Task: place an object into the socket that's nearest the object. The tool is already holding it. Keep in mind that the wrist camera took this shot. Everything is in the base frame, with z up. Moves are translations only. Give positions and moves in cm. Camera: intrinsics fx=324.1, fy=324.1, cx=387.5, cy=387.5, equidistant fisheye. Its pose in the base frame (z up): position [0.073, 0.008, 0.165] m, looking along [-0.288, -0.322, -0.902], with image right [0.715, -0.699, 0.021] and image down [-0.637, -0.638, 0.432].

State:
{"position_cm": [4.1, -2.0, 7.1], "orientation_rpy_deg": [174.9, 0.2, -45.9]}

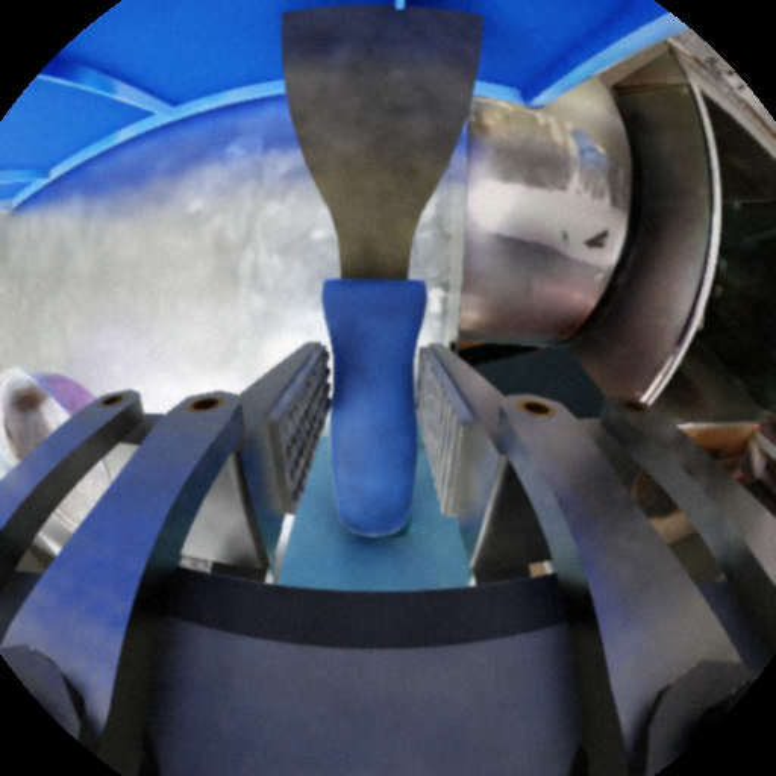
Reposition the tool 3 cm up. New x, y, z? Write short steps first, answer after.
Now at [4.1, -2.0, 7.1]
Move by [0.0, 0.0, 3.0]
x: 4.1 + 0.0 = 4.1
y: -2.0 + 0.0 = -2.0
z: 7.1 + 3.0 = 10.1
So: [4.1, -2.0, 10.1]

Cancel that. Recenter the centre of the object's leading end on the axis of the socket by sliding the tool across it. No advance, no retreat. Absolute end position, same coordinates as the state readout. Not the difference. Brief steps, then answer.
Now at [4.1, -2.0, 7.1]
Move by [0.1, -0.2, -0.7]
x: 4.1 + 0.1 = 4.2
y: -2.0 - 0.2 = -2.2
z: 7.1 - 0.7 = 6.4
So: [4.2, -2.2, 6.4]
